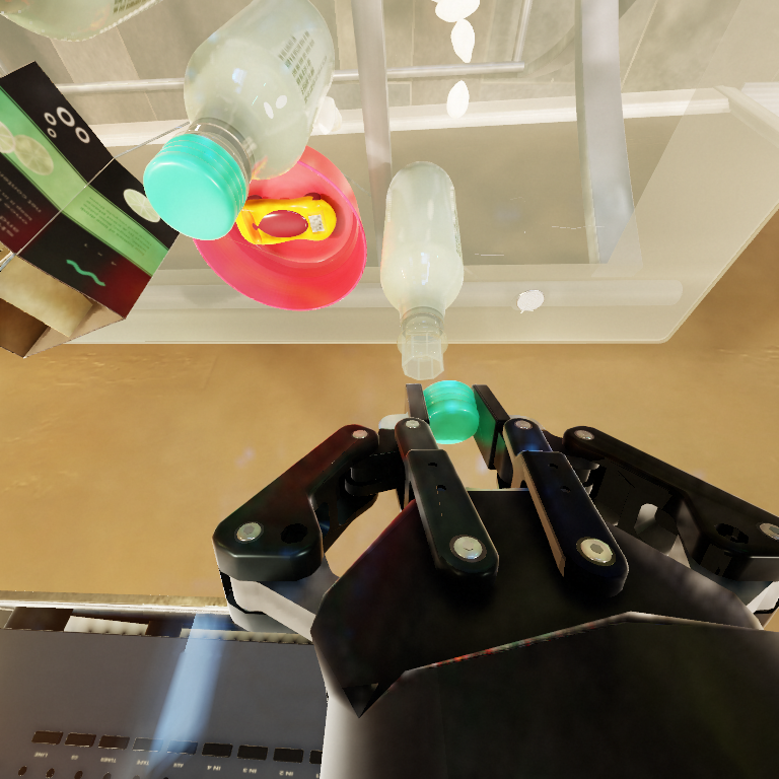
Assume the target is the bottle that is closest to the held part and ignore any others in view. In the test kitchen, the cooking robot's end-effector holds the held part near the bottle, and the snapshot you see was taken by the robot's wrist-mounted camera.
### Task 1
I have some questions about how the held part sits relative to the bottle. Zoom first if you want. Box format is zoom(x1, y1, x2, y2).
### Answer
zoom(340, 300, 500, 460)
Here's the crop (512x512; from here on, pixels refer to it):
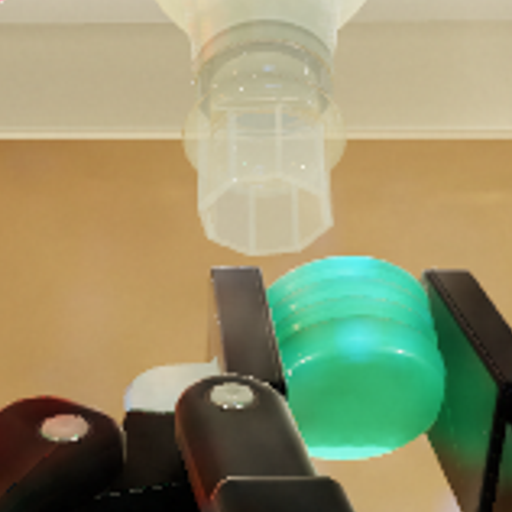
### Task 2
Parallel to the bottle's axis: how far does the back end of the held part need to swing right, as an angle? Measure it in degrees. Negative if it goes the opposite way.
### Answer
-5
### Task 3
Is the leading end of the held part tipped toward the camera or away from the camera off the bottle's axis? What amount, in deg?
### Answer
away, 9°
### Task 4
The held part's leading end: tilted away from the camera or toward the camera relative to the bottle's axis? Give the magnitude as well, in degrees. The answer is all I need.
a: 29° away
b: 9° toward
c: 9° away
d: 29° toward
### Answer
c
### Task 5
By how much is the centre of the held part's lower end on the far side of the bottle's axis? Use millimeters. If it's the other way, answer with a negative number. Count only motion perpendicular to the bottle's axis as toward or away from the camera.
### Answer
4.8
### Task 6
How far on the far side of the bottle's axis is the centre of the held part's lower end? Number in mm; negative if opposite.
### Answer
4.8
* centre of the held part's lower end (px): (338, 316)
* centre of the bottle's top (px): (265, 216)
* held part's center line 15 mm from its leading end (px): (352, 397)
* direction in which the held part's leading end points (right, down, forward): [-0.02, -0.71, 0.70]
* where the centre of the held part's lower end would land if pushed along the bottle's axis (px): (334, 232)
